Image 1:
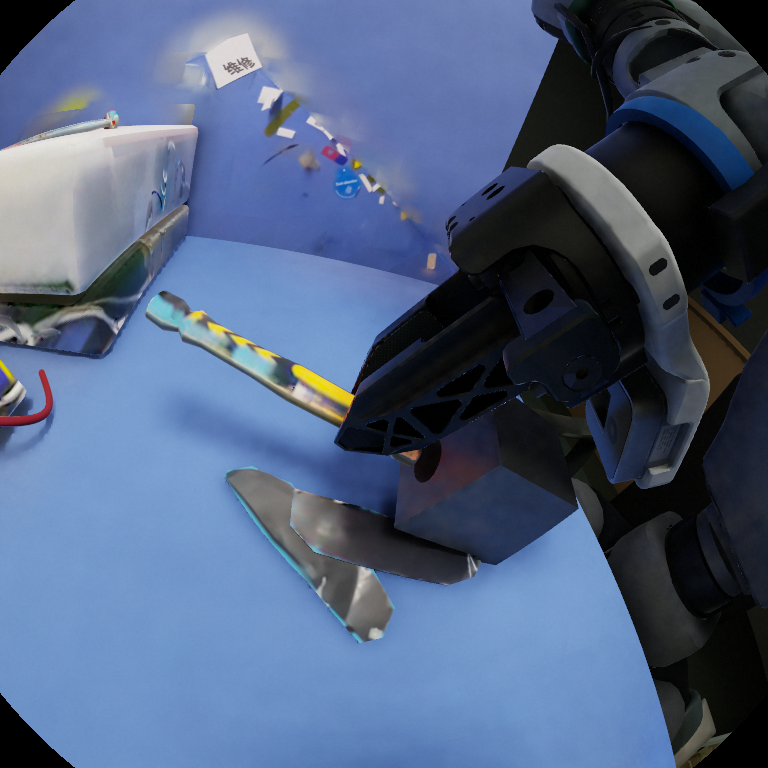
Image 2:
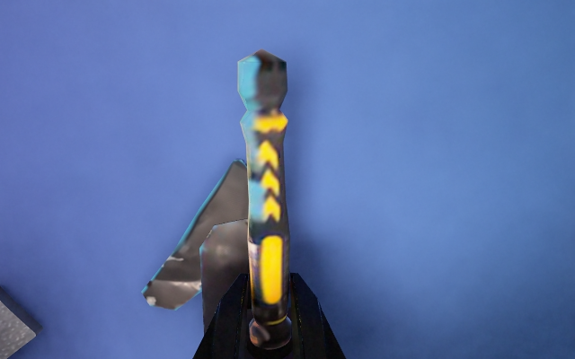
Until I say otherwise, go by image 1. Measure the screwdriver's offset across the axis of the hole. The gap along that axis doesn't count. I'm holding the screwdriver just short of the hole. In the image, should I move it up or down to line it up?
down

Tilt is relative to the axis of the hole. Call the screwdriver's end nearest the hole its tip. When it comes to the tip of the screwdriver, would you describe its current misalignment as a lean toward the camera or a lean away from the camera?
Toward

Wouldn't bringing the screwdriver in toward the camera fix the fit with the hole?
No

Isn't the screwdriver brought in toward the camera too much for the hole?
Yes

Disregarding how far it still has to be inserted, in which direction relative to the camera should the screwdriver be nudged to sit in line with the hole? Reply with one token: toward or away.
away
